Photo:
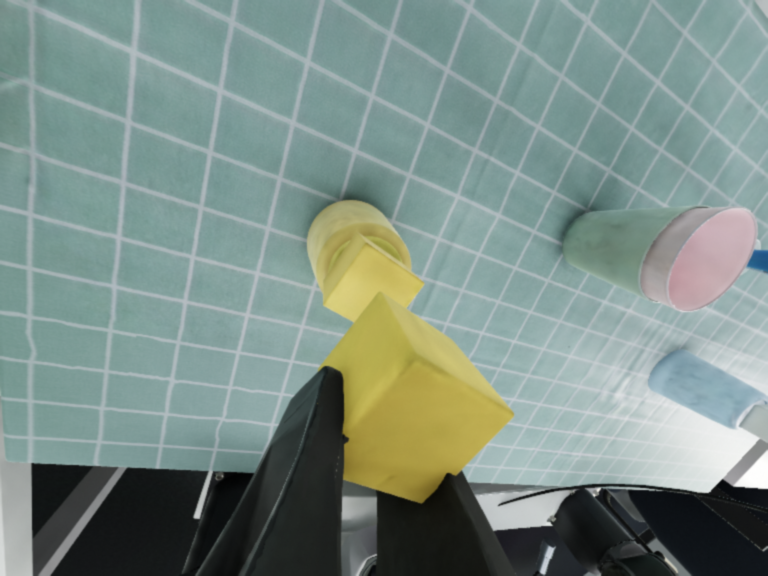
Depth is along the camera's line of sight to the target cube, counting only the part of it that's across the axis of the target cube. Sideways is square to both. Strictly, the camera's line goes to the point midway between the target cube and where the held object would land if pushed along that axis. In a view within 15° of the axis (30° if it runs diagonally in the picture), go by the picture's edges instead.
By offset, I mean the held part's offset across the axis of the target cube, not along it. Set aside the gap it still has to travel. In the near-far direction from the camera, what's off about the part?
It's too far from the camera.
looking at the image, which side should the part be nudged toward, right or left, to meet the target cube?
right
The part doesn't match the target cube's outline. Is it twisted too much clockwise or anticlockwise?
clockwise
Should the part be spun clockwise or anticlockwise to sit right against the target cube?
anticlockwise
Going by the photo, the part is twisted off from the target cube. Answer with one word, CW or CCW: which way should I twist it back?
CCW
